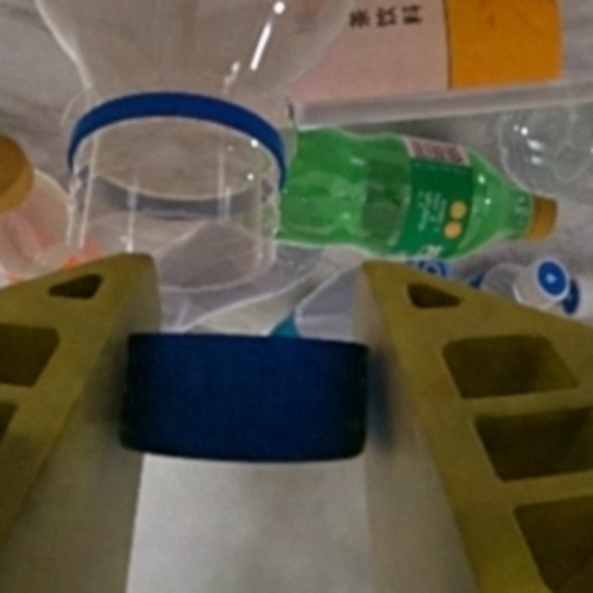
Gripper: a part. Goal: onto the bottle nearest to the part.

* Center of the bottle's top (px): [170, 257]
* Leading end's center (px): [243, 346]
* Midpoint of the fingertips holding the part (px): [246, 292]
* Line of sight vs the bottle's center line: 67.5°
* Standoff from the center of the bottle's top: 11 mm
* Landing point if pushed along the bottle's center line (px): [246, 257]
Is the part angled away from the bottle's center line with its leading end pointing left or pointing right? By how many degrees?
0.0°
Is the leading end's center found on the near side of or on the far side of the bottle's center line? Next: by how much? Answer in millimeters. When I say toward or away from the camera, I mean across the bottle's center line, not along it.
Near side, 1 mm
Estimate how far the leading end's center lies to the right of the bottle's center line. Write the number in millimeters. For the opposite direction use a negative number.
9
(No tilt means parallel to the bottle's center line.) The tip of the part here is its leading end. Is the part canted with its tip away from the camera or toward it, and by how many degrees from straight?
Tip toward the camera, 11.4°
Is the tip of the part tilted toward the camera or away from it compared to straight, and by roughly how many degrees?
Toward the camera, 11.4°
